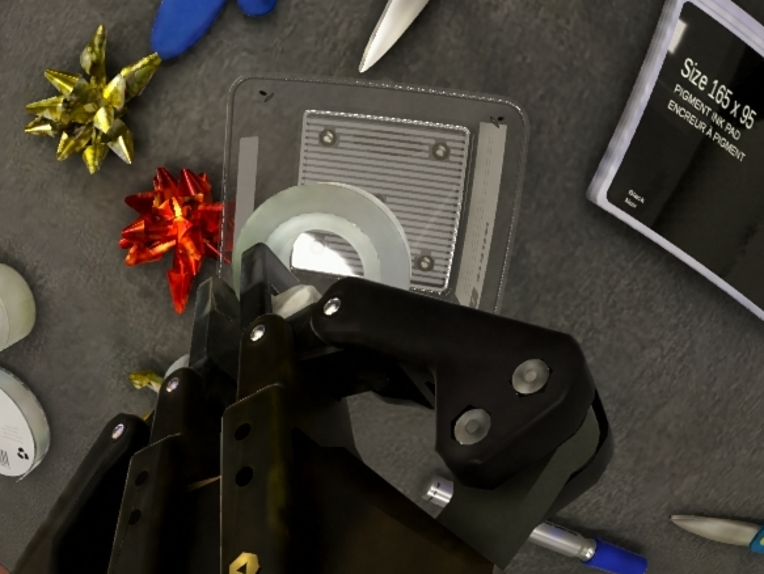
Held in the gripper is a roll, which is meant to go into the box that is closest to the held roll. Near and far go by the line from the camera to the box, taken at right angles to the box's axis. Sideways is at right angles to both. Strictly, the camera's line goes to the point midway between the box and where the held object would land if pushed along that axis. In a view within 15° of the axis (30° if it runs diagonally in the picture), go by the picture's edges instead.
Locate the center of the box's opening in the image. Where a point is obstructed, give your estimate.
[362, 235]

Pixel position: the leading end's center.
[329, 264]

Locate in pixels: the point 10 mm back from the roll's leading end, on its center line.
[323, 270]

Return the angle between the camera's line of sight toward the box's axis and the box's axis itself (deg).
13°

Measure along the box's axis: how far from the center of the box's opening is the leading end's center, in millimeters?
Unclear from nearly end-on: probably 2 to 21 mm. A side view would help.

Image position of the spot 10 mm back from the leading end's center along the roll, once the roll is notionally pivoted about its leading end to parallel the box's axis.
[324, 273]

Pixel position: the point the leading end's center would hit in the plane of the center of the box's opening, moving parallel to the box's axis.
[332, 259]

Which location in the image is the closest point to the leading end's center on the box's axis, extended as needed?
[360, 239]

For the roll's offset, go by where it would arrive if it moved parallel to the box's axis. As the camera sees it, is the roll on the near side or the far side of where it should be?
the far side

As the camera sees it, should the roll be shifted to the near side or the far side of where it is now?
the near side

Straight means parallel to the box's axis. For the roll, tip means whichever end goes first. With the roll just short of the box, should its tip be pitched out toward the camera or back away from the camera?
Out toward the camera

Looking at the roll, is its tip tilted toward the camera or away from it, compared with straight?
away
